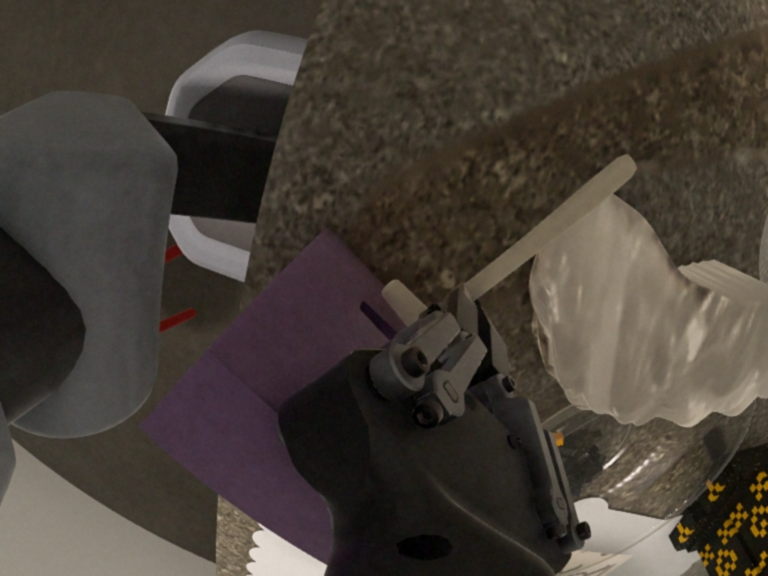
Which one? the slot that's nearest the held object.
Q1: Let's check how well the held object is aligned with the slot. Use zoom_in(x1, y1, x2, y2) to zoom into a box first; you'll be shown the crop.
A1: zoom_in(250, 40, 640, 430)
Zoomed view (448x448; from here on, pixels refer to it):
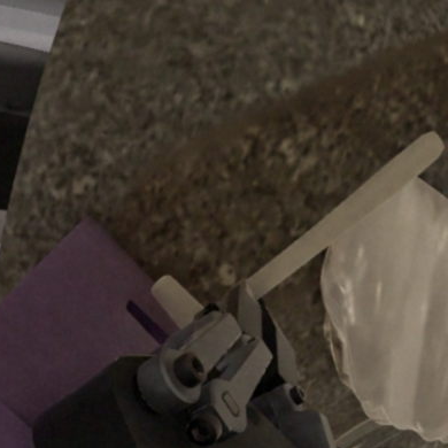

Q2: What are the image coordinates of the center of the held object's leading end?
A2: [189, 337]

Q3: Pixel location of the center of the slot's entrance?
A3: [173, 349]

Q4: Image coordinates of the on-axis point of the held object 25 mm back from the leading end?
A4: [235, 303]

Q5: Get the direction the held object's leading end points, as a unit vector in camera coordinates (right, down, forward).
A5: [-0.74, 0.60, 0.29]

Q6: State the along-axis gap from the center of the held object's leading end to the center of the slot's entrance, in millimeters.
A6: 4.9

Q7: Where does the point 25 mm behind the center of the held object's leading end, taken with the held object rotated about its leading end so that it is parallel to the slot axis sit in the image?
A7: [234, 302]

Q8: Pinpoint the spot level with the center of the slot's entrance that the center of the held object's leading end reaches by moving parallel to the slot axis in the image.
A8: [180, 344]

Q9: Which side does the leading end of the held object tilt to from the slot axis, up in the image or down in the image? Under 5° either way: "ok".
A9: ok

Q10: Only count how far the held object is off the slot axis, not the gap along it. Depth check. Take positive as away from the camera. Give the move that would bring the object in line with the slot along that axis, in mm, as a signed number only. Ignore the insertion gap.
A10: -10.7

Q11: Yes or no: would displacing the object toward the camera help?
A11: Yes

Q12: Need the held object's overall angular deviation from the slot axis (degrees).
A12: 1.1
